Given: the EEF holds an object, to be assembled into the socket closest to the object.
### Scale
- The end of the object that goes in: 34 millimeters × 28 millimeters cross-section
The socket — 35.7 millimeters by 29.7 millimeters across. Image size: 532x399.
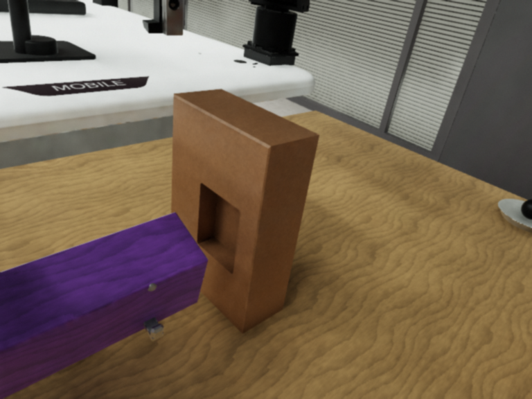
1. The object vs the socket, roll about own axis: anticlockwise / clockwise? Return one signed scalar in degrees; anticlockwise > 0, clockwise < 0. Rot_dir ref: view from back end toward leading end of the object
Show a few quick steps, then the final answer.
Across its leading end, its midline runs from (172, 235) to (203, 282)
Matched to the socket, that would run from (172, 241) to (204, 276)
So it's rolled about 16° clockwise
So: -16

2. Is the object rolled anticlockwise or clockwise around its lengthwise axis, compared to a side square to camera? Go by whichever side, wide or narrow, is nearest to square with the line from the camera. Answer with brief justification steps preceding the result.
Across its leading end, its midline runs from (172, 235) to (203, 282)
Square to the camera, that would run from (175, 228) to (199, 287)
So it's rolled about 29° anticlockwise
So: Anticlockwise

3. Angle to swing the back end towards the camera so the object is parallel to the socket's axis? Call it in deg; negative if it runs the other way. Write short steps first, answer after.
If it were straight, the object would be seen about 64° from end-on
It's seen about 70° from end-on
Its back end leans 70 - 64 = 6° further from the camera, so its leading end points nearer to the camera
So: 6
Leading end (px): (187, 258)
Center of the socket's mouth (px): (216, 228)
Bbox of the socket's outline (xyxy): [196, 182, 240, 274]
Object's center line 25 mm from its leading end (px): (132, 281)
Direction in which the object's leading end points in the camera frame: [0.78, -0.29, 0.55]
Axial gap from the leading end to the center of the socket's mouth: 19.9 mm
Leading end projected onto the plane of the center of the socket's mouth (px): (223, 243)
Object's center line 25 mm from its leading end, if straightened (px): (134, 279)
